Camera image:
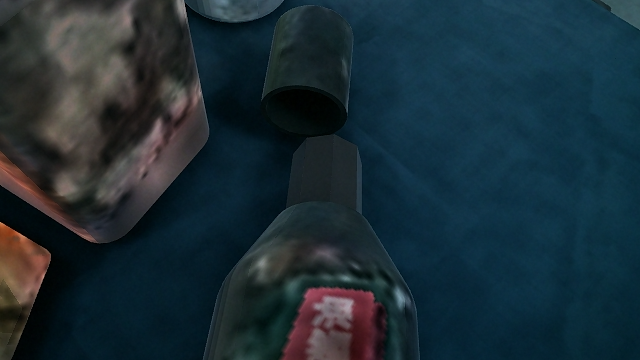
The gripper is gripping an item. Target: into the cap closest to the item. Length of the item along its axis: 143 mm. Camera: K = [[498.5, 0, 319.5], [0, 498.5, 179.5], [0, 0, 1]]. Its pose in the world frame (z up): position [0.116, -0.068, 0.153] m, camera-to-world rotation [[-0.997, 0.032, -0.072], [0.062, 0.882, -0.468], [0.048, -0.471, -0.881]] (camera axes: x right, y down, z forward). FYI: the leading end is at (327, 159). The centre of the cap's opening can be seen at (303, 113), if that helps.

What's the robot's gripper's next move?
Swing the item's back end 13° away from the camera, pivoting on its leading end. Move the item 9.3 mm left and 10.0 mm towards the camera. Then slide it straight in.
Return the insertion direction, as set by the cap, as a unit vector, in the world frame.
[-0.16, -0.99, 0.00]
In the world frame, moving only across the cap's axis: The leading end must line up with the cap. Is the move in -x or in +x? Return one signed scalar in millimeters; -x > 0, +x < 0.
-9.0
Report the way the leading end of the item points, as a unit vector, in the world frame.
[-0.14, -0.96, -0.23]
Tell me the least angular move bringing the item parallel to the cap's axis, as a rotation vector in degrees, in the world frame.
[-13, 2, -1]
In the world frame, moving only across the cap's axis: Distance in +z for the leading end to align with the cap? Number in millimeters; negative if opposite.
+10.2
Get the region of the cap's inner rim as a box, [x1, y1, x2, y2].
[266, 89, 341, 134]
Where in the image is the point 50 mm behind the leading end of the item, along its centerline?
(316, 299)
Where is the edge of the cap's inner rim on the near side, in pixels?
(305, 89)
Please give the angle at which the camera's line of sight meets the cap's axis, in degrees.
54°
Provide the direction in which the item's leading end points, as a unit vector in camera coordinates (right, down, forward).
[0.07, -0.75, 0.66]
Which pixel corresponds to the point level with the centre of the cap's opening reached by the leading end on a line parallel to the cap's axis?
(330, 134)
